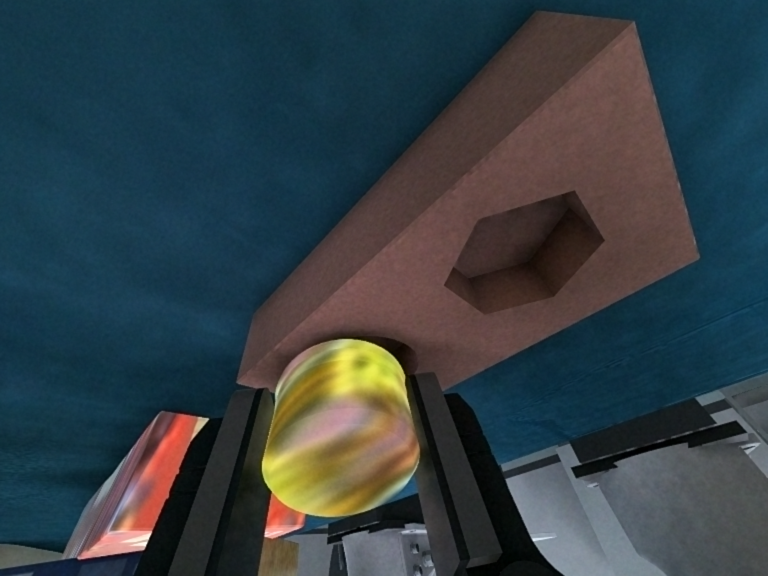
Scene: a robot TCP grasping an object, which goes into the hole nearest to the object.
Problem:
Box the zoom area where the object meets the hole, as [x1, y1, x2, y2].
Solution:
[180, 270, 460, 550]
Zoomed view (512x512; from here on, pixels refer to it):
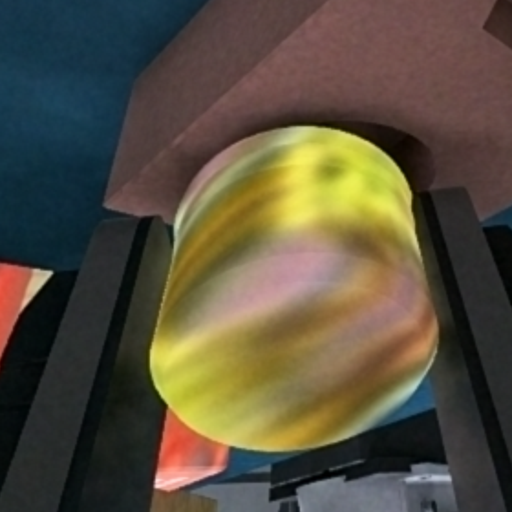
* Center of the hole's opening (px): (329, 184)
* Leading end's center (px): (296, 220)
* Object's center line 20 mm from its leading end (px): (296, 344)
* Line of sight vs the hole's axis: 61°
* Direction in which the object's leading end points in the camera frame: [-0.13, -0.41, 0.90]
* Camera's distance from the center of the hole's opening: 9.7 cm
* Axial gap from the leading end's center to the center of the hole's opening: 8.9 mm
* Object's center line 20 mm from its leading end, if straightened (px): (298, 372)
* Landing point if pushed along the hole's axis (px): (296, 168)
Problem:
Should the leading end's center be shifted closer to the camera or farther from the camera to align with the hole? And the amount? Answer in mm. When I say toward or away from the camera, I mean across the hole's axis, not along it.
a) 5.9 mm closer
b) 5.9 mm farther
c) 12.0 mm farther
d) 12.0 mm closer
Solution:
b
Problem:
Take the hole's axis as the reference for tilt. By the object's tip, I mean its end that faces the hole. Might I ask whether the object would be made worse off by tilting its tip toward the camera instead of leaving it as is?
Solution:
No
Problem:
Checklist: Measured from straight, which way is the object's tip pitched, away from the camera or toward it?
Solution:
The tip is pitched 20° away from the camera.
